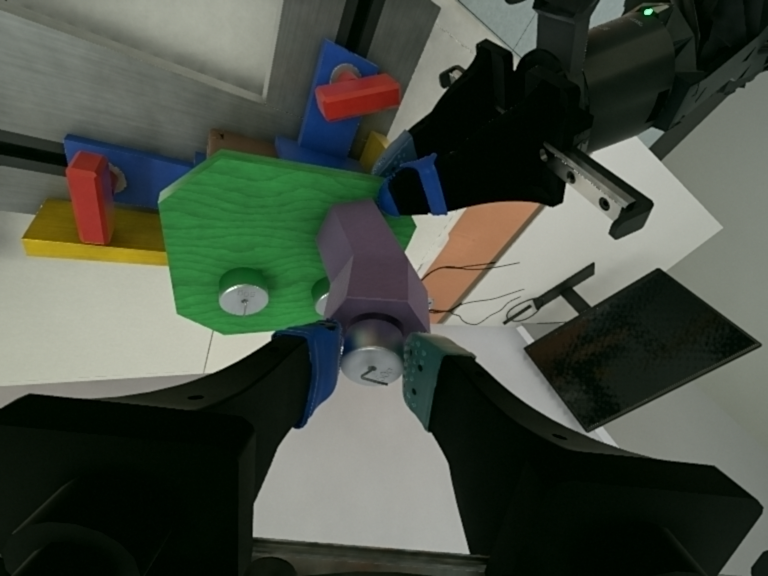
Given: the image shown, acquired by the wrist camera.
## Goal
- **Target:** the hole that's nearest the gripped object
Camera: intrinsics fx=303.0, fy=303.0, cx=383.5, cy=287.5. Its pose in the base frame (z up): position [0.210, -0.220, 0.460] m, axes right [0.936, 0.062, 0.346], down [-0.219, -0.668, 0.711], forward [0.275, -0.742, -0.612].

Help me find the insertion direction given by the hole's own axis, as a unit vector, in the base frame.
[0.39, -0.03, -0.92]
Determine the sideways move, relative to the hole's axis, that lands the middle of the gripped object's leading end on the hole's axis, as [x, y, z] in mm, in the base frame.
[0.4, -0.3, 0.2]
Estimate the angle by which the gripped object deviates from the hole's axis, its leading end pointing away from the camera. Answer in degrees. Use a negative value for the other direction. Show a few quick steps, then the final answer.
Leading end at [374, 339]
20 mm back along its center line: [371, 380]
If it were straight, that would be at [370, 384]
The difference has a component of 3.5 px toward the camera
At about 1.25 px/mm, that's 3.5 / 1.25 = 2.8 mm
Its back end leans asin(2.8 / 20) = 8° that way, so its leading end points away from the camera
Final answer: 8
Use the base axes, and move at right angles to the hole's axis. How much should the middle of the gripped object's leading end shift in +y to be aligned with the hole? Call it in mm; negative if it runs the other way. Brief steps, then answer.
Move right ≈ 0.4 mm, along [0.92, 0.00, 0.39]
Move away from the camera ≈ 0.3 mm, along [-0.01, -1.00, 0.02]
y: 0.4 × 0.0 + 0.3 × -1.0 = -0.3 mm
Final answer: -0.3
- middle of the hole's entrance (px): [375, 330]
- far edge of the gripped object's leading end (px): [372, 358]
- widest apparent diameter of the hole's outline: 59 px
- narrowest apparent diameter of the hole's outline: 35 px
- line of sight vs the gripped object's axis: 48 degrees
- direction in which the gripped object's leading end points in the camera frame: [0.03, -0.62, 0.78]
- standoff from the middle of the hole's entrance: 4.6 mm
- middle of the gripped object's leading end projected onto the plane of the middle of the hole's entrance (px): [374, 330]
